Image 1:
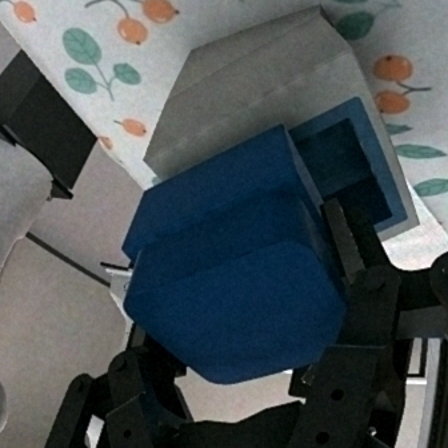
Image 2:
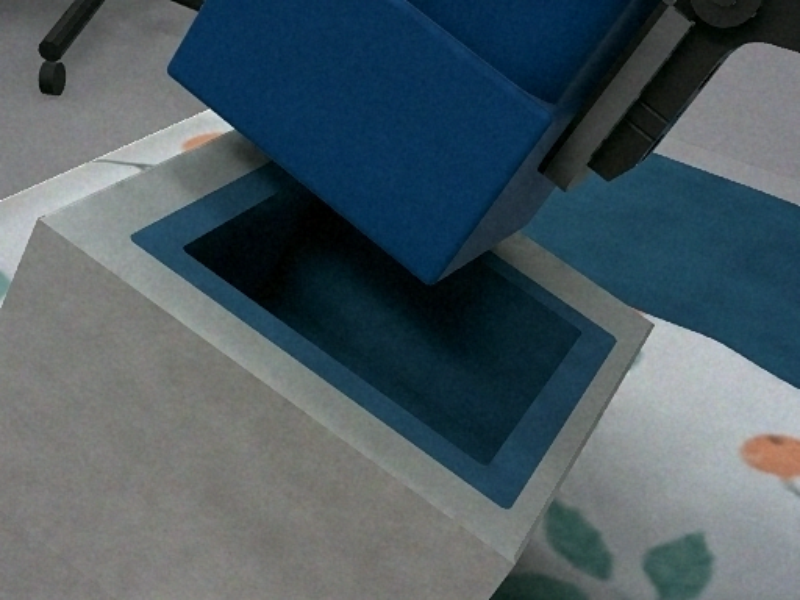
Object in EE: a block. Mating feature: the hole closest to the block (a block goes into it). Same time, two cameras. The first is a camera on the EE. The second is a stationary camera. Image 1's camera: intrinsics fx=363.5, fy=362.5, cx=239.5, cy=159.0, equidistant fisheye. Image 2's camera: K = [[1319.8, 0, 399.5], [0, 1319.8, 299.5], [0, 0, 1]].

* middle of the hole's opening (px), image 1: (310, 202)
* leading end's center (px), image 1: (246, 216)
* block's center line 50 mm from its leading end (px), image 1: (248, 309)
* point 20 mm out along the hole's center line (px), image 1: (317, 234)
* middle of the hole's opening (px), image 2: (400, 294)
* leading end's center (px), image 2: (360, 157)
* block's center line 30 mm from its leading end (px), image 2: (443, 32)
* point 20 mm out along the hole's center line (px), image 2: (450, 211)
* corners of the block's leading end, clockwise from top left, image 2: (160, 72), (306, 54), (525, 228), (429, 290)
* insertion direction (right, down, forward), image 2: [-0.45, 0.75, 0.48]
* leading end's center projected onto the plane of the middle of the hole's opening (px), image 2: (336, 199)
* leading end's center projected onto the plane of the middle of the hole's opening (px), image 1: (246, 199)
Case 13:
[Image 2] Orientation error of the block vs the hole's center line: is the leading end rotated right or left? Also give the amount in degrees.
left, 4.5 degrees
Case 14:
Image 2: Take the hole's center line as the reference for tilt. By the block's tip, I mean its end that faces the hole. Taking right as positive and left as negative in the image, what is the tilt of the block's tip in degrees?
-4.5°
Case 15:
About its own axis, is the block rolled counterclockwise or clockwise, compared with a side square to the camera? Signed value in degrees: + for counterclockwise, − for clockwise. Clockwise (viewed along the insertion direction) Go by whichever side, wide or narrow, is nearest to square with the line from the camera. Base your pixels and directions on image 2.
-14.4
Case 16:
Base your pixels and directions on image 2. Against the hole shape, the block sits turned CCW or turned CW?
CW
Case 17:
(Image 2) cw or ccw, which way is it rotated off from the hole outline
cw
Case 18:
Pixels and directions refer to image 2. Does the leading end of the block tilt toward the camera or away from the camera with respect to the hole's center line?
toward
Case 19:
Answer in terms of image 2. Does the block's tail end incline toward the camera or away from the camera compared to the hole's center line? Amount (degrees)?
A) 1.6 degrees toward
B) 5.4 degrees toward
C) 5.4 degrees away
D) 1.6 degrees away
C
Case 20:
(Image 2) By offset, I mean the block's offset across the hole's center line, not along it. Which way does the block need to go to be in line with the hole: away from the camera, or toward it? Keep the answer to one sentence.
It needs to go toward the camera.
